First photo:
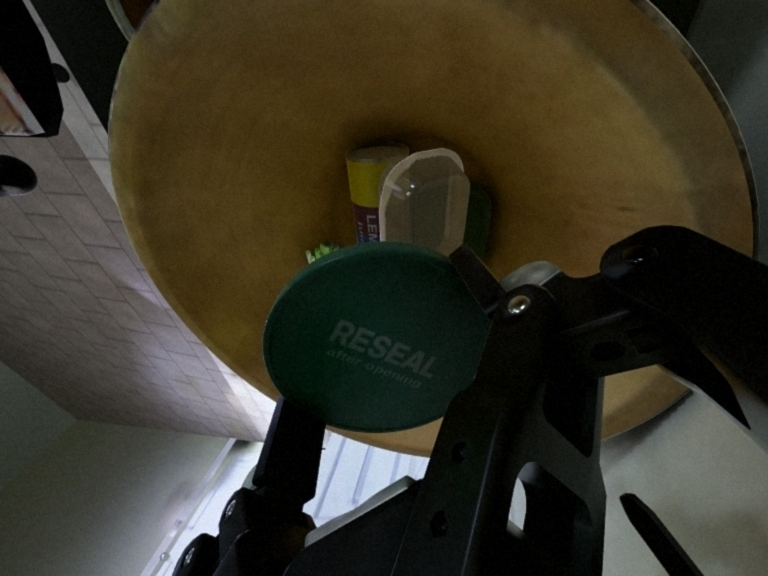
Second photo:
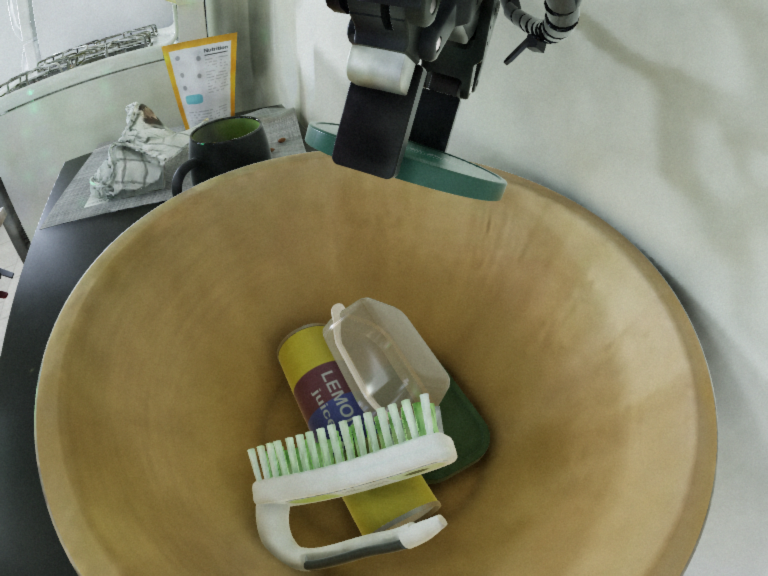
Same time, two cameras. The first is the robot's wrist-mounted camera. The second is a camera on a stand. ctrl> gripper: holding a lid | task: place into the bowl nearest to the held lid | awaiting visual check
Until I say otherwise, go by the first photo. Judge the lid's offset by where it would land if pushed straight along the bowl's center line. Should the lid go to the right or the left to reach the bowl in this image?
The left

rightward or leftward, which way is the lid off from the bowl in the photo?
rightward

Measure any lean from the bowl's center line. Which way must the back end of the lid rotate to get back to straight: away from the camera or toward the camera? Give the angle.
Away from the camera, 14.8°

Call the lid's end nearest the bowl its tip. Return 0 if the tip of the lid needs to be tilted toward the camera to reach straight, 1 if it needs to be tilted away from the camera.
0

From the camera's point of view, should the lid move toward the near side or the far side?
Toward the far side.

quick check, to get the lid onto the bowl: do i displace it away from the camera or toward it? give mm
away from the camera, 36 mm

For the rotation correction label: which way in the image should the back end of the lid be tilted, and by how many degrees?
Left, 15.1°

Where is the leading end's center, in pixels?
(382, 346)

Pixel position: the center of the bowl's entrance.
(371, 320)

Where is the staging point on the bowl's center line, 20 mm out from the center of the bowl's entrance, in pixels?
(360, 346)

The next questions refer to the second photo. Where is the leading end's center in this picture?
(404, 163)

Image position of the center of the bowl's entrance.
(391, 296)

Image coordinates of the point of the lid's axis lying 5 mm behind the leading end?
(408, 152)

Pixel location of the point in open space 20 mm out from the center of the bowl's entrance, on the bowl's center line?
(394, 259)

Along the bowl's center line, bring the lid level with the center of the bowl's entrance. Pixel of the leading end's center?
(397, 243)

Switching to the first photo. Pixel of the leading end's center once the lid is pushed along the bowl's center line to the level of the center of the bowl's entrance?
(405, 281)

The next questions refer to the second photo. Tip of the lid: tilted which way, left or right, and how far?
11.3° to the left

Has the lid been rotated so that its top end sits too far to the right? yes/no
yes
